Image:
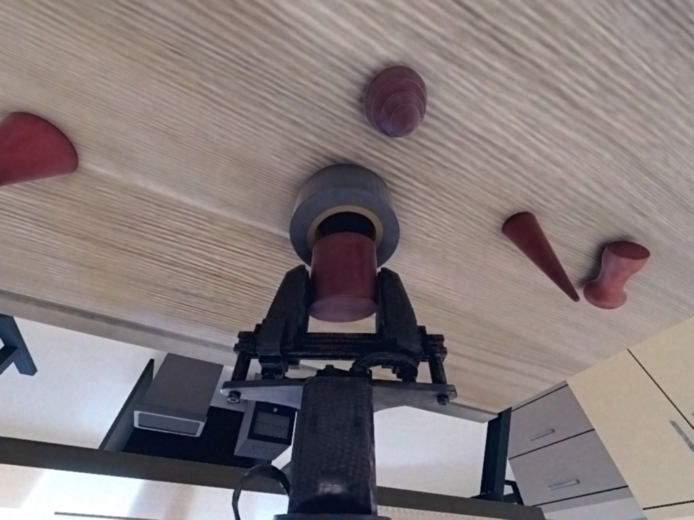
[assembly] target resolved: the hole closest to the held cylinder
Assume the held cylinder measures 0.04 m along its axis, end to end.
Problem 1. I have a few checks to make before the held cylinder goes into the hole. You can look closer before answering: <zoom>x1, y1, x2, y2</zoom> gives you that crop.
<zoom>260, 170, 430, 340</zoom>
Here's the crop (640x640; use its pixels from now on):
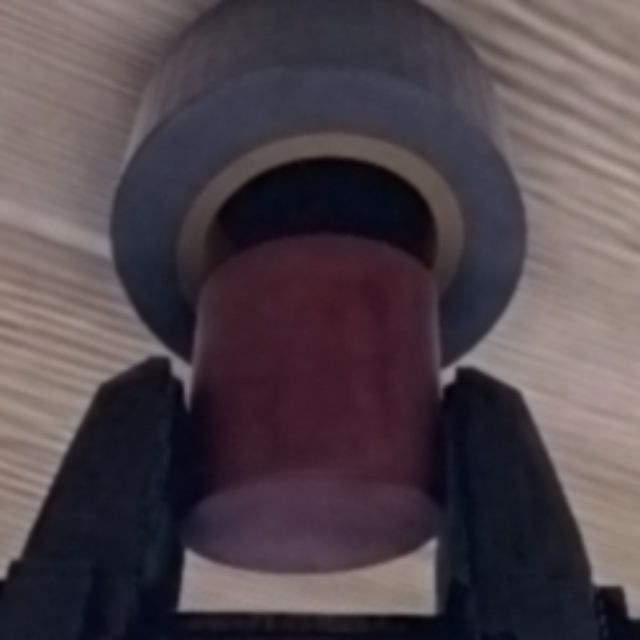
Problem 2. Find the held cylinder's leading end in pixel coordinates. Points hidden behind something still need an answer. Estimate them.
[316, 303]
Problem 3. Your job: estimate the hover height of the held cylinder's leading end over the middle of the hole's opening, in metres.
0.0082
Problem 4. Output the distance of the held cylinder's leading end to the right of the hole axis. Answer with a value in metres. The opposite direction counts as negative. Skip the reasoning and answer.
-0.0002
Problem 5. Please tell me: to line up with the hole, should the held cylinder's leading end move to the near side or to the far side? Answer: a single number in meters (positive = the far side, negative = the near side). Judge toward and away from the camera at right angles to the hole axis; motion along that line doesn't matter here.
-0.0036
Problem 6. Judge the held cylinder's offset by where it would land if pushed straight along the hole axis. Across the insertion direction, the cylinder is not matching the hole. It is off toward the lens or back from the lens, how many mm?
Back from the lens, 3.6 mm.
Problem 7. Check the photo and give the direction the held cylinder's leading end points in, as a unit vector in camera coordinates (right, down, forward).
[0.02, -0.85, 0.53]
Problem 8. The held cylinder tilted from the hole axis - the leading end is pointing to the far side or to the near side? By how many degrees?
17 degrees to the near side
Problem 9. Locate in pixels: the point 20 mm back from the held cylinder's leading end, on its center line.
[313, 409]
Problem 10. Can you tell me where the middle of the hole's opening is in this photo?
[318, 256]
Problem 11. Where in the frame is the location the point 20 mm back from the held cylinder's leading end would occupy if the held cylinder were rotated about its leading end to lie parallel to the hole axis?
[313, 385]
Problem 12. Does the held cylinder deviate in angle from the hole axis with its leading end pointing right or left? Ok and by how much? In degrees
0 degrees
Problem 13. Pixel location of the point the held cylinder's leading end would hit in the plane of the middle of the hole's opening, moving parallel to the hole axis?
[316, 273]
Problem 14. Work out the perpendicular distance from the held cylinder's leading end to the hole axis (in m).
0.0036
